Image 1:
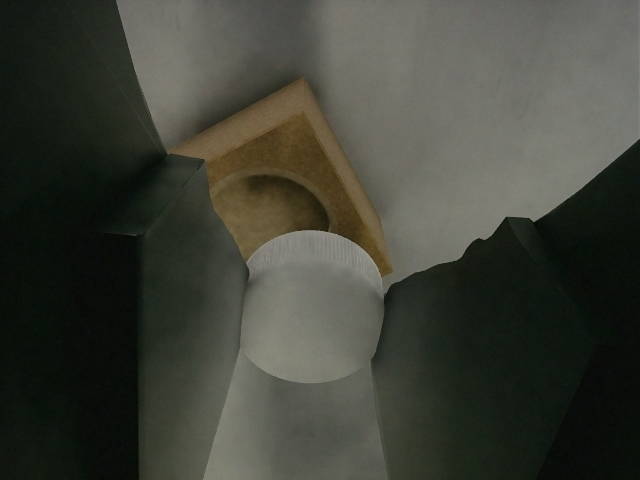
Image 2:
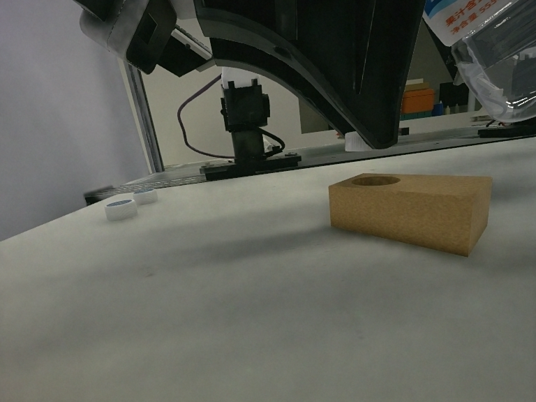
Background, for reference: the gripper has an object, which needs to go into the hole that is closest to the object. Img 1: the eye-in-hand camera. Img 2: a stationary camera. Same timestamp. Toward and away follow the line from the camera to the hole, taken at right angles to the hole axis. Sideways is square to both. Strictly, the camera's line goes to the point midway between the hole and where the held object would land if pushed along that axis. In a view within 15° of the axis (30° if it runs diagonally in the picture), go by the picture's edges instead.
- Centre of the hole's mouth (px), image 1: [266, 233]
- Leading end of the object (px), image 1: [310, 292]
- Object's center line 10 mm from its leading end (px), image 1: [310, 324]
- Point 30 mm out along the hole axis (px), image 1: [255, 316]
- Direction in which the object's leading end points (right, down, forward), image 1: [0.00, -0.50, 0.87]
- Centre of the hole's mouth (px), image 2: [374, 180]
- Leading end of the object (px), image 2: [367, 148]
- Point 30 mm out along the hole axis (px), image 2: [374, 132]
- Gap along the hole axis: 20.1 mm
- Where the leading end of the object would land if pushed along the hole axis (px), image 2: [368, 178]
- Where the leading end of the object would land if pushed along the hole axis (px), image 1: [310, 241]
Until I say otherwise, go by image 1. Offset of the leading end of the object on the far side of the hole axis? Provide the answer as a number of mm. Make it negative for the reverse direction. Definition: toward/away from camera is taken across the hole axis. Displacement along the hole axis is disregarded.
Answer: 1.3
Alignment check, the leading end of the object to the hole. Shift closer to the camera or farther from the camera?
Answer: Closer
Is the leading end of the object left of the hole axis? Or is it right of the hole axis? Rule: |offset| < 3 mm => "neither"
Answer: Right
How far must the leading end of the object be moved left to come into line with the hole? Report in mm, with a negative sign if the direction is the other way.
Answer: 10.0
